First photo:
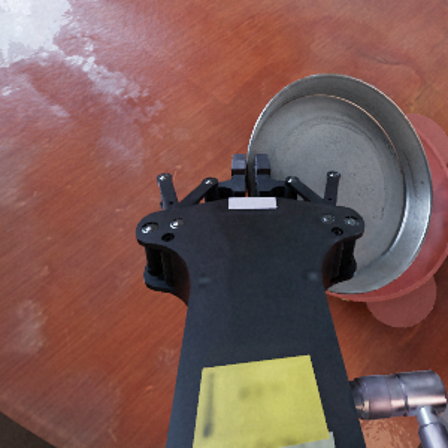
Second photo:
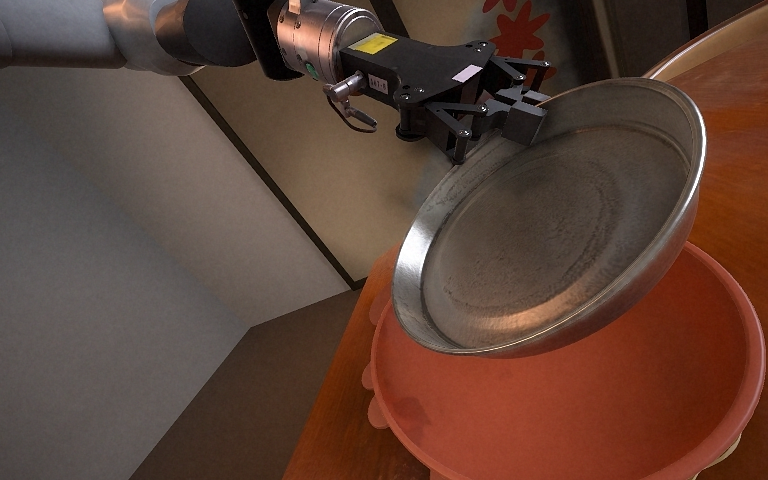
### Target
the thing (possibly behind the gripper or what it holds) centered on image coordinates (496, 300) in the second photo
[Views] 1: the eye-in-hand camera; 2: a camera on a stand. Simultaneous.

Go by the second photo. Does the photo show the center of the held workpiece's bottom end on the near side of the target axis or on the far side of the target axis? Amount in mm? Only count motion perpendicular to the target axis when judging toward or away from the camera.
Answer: Far side, 17 mm
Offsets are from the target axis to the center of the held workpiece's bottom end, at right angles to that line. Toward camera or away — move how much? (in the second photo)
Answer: 17 mm toward the camera.
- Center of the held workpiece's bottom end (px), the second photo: [508, 232]
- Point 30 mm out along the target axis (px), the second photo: [472, 257]
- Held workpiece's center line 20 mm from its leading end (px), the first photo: [350, 176]
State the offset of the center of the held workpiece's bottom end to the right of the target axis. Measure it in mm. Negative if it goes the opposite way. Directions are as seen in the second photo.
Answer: 20
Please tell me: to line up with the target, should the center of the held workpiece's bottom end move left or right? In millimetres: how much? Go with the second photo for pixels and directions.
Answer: Left, 20 mm
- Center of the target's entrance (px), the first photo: [359, 191]
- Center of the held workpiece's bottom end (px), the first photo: [333, 180]
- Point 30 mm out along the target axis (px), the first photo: [373, 180]
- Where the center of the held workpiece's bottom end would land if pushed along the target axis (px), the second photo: [524, 267]
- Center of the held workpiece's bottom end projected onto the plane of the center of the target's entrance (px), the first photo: [325, 189]
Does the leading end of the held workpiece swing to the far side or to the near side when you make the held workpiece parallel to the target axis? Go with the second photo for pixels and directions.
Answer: Near side
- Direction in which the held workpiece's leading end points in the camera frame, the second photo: [0.78, 0.54, 0.31]
